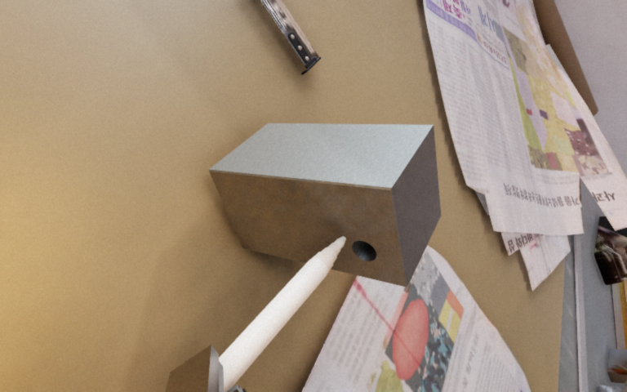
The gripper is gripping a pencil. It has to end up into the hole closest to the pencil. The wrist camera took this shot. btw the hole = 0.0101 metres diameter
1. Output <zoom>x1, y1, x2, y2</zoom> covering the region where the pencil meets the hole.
<zoom>260, 190, 410, 340</zoom>
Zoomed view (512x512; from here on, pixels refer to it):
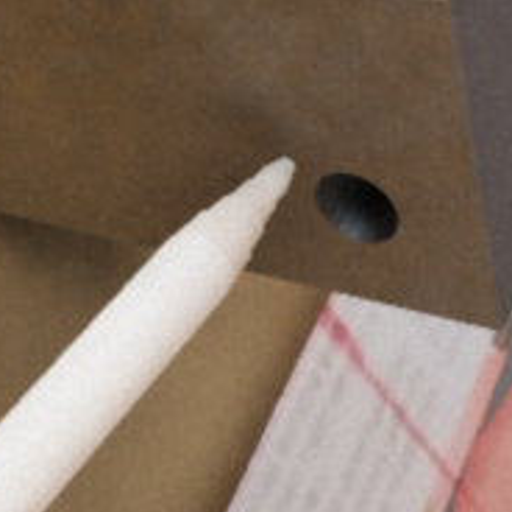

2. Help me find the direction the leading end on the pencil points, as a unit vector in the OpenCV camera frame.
[0.57, -0.52, 0.63]

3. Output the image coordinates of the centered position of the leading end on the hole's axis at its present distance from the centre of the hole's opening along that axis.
(348, 220)

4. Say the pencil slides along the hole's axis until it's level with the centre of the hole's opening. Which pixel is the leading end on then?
(297, 149)

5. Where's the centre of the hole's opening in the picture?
(356, 208)

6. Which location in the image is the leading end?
(289, 162)

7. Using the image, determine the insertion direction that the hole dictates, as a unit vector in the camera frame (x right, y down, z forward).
[0.49, -0.57, 0.66]

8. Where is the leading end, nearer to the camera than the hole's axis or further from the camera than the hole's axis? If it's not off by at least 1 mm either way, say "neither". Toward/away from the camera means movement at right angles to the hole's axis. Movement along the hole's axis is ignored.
nearer

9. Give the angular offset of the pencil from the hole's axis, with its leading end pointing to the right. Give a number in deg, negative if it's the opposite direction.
+5

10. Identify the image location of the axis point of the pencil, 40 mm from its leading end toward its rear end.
(60, 421)

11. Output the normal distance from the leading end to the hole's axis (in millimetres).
9 mm
